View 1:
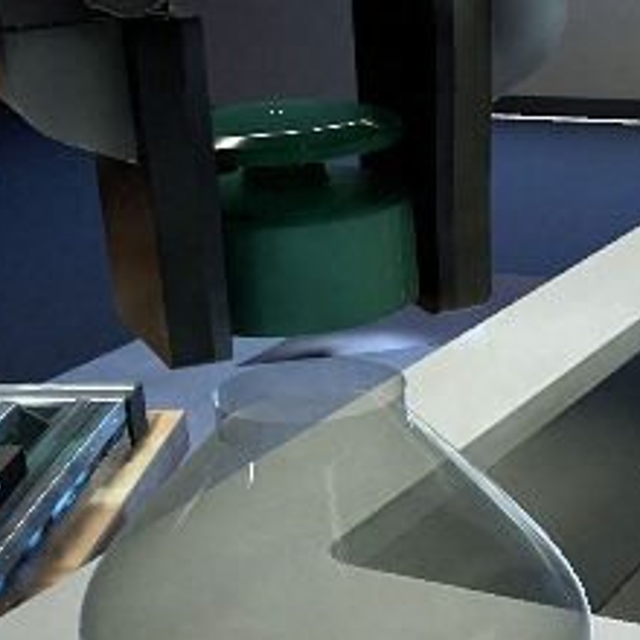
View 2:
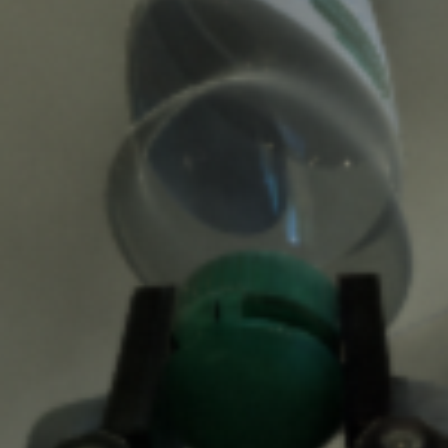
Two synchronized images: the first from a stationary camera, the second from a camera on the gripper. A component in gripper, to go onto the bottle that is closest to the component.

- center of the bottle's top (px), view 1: (313, 421)
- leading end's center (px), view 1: (295, 299)
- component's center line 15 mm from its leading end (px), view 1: (284, 174)
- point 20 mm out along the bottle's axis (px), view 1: (297, 259)
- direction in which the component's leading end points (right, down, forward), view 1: [0.05, 0.89, 0.45]
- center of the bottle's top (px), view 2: (256, 309)
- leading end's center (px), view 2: (258, 326)
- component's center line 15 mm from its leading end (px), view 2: (255, 380)
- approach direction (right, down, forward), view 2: [0.06, -0.54, 0.84]
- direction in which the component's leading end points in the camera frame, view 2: [0.06, -0.55, 0.83]
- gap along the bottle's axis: 1.4 cm
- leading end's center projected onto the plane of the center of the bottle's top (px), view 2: (261, 283)
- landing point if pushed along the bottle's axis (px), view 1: (306, 406)

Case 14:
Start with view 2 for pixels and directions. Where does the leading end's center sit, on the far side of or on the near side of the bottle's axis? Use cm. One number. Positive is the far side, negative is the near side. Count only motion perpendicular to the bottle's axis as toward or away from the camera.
-0.6

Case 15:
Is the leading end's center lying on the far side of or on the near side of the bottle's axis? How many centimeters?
0.6 cm to the near side

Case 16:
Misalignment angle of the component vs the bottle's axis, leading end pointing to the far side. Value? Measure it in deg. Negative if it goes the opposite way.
-1
